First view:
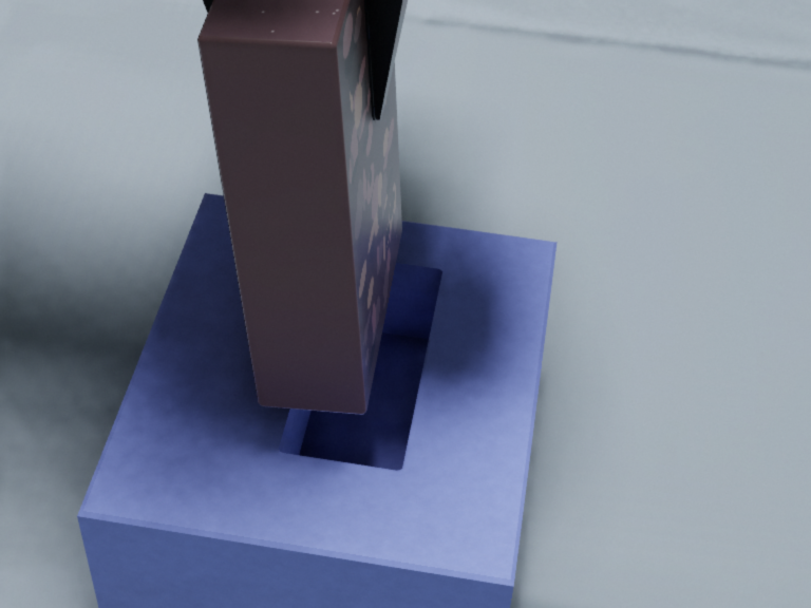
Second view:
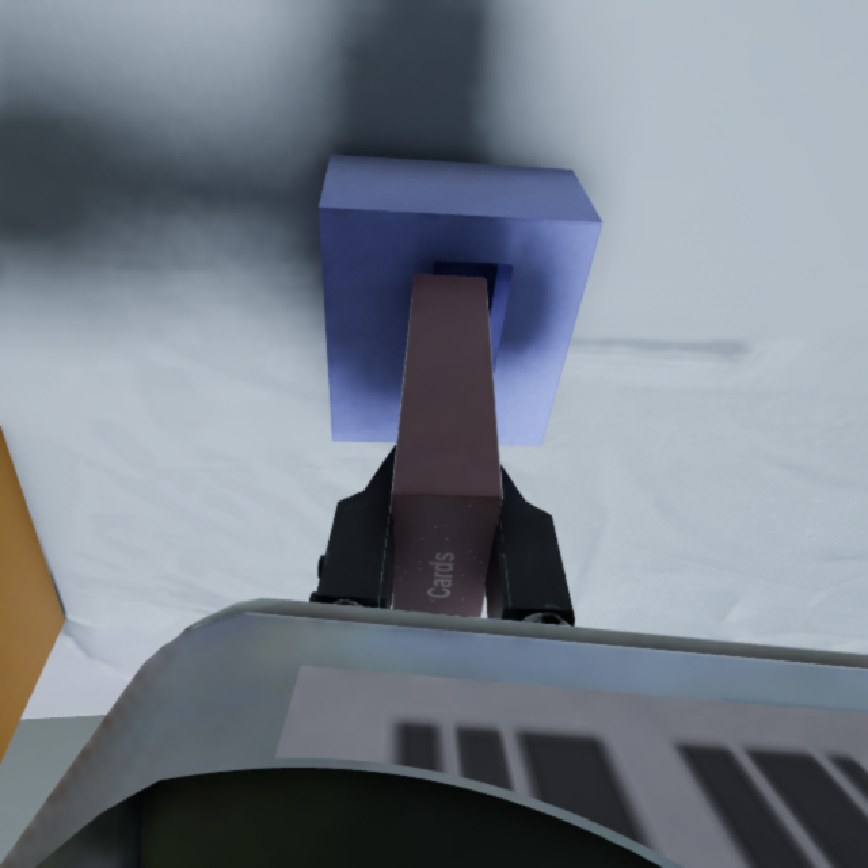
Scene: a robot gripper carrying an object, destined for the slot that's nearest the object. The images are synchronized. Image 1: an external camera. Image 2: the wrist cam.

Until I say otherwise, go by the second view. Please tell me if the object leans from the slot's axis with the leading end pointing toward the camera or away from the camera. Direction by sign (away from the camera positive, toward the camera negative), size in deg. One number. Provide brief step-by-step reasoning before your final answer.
If it were straight, the object would be seen about 36° from end-on
It's seen about 35° from end-on
Its rear end leans 36 - 35 = 1° toward the camera, so its leading end points away from the camera
So: 1
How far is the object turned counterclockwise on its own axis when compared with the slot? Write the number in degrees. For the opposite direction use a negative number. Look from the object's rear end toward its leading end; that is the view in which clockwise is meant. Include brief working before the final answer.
Across its leading end, its midline runs from (412, 347) to (478, 351)
Matched to the slot, that would run from (412, 346) to (477, 351)
So it's rolled about 2° counterclockwise
So: 2
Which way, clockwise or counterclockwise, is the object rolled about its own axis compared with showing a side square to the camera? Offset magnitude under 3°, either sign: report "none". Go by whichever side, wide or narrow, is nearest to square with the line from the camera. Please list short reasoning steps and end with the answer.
Across its leading end, its midline runs from (412, 347) to (478, 351)
Square to the camera, that would run from (412, 348) to (478, 350)
So it's rolled about 2° clockwise
So: none
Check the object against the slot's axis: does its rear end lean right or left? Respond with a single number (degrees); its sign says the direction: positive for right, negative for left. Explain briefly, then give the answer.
Leading end at (445, 349)
50 mm back along its center line: (442, 454)
If it were straight, that would be at (455, 455)
The difference has a component of 12.5 px left
At about 3.65 px/mm, that's 12.5 / 3.65 = 3.4 mm
Its rear end leans asin(3.4 / 50) = 4° that way, so its leading end points right
So: -4
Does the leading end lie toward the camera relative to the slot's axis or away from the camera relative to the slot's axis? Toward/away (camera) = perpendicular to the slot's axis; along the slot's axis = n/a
Toward
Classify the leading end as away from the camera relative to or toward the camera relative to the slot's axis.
Toward
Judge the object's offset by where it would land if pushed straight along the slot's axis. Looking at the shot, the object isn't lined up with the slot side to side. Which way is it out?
Left
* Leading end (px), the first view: (334, 313)
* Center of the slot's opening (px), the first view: (365, 354)
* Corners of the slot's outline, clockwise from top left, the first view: (334, 253), (443, 269), (401, 471), (277, 452)
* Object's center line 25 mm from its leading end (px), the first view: (326, 227)
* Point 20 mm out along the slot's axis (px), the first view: (367, 291)
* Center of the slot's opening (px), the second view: (463, 339)
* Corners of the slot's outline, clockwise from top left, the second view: (433, 260), (513, 264), (488, 404), (422, 402)
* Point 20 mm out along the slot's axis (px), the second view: (468, 375)
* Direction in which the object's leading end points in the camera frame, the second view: [0.03, -0.68, 0.73]
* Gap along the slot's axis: 9.3 mm
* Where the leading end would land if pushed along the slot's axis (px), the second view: (443, 333)
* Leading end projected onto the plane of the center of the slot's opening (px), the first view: (334, 342)
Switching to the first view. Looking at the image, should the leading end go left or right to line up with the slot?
Right
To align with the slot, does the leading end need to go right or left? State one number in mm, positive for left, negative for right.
-6.8
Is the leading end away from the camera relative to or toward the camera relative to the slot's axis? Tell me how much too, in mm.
3.5 mm away
